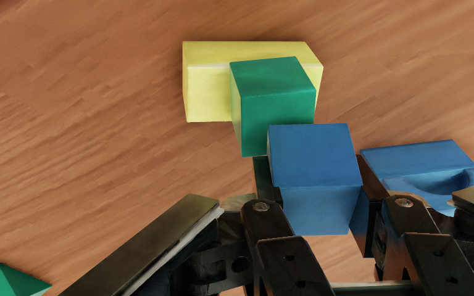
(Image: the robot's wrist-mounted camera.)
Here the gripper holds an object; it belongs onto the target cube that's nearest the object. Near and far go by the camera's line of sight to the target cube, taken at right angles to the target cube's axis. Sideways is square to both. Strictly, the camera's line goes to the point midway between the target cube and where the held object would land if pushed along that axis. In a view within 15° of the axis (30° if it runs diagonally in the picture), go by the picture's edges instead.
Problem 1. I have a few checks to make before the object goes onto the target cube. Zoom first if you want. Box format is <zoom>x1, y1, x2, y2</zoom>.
<zoom>220, 40, 430, 250</zoom>
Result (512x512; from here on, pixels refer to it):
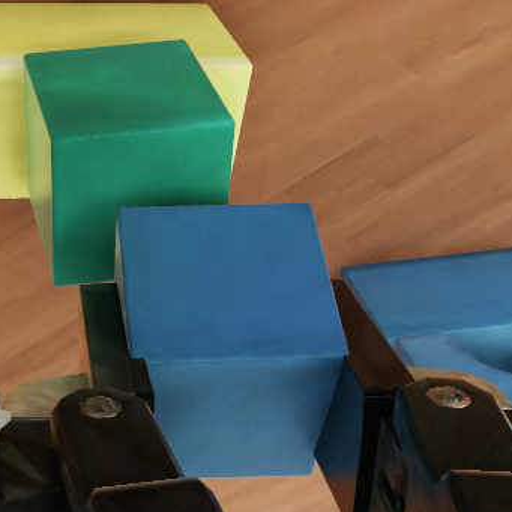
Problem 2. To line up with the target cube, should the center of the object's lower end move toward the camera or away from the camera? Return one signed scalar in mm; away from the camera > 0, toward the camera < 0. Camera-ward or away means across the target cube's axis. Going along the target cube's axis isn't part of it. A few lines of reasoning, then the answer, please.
Leading end at (204, 270), target cube at (142, 208)
Gap along the axis ≈ 9.2 mm
Pushed straight on, it lands at (189, 236)
Its miss has a component of 44.9 px away from the camera
Scale that way ≈ 4.87 px/mm
Offset = 44.9 / 4.87 = 9.2 mm
Final answer: -9.2
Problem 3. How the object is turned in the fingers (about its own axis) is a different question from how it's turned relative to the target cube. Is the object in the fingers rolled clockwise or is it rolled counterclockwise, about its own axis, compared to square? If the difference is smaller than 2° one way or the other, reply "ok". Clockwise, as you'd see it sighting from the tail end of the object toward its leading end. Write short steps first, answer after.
Across its leading end, its midline runs from (113, 272) to (296, 267)
Square in the fingers, that would run from (113, 272) to (296, 268)
So it's rolled about 1° counterclockwise
Final answer: ok
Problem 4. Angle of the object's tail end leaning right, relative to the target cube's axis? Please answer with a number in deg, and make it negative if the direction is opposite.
-12
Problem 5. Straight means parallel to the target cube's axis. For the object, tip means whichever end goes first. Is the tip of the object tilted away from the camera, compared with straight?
No
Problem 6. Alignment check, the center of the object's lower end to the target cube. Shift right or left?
left
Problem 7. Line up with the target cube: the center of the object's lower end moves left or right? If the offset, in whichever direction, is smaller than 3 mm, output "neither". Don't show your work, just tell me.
left
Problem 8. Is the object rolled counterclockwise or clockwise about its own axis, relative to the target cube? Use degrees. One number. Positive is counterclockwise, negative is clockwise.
1
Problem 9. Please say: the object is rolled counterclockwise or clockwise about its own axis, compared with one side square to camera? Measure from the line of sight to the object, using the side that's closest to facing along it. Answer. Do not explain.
clockwise
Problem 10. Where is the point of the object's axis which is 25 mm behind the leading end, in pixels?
(226, 401)
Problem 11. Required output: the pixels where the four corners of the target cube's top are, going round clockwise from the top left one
(50, 139), (238, 120), (223, 270), (53, 290)
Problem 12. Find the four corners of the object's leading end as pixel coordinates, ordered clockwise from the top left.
(116, 205), (311, 200), (282, 327), (110, 331)
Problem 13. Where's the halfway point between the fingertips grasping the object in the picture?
(207, 338)
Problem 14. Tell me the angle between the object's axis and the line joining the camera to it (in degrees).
49°
